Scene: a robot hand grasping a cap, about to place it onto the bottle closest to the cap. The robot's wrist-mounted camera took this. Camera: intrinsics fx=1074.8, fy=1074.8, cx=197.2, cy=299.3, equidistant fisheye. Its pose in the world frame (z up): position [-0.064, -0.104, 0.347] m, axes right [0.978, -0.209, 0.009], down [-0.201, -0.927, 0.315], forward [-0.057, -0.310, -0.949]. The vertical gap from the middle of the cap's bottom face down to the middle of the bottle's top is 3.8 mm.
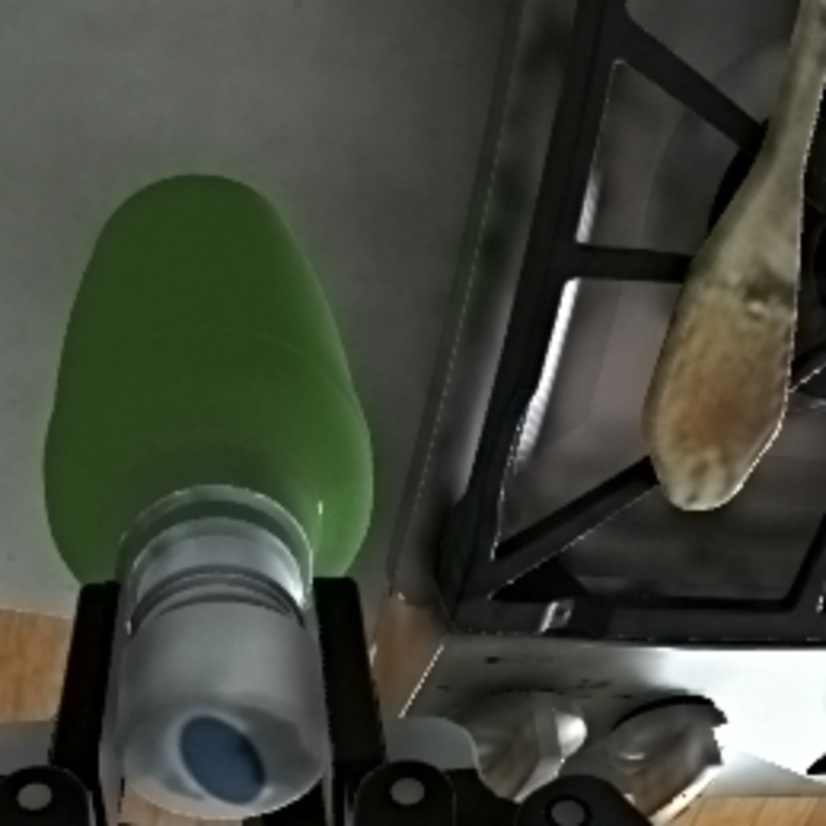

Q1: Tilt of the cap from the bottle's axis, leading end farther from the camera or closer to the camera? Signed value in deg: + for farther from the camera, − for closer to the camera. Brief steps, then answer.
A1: Leading end at (221, 673)
10 mm back along its center line: (222, 724)
If it were straight, that would be at (223, 717)
The difference has a component of 7.7 px farther from the camera
At about 5.26 px/mm, that's 7.7 / 5.26 = 1.5 mm
Its back end leans asin(1.5 / 10) = 9° that way, so its leading end points closer to the camera
Answer: -9
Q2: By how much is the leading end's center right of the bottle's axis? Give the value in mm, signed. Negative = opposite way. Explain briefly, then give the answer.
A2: Leading end at (221, 673), bottle at (218, 662)
Gap along the axis ≈ 3.8 mm
Pushed straight on, it lands at (221, 658)
Its miss has a component of 2.3 px right
Scale that way ≈ 6.64 px/mm
Offset = 2.3 / 6.64 = 0.3 mm
Answer: 0.3
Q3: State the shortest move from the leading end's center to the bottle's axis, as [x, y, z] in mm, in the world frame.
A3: [-0.5, -0.7, 0.0]
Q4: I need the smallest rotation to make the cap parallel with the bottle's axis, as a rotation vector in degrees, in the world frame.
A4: [-8, 3, 0]
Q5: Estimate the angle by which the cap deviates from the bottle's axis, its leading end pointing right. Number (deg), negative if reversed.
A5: 1
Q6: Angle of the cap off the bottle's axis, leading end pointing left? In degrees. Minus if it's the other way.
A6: -1
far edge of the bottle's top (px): (221, 726)
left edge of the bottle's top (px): (133, 665)
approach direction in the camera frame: [-0.01, -0.32, 0.95]
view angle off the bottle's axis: 38°
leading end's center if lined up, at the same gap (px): (219, 677)
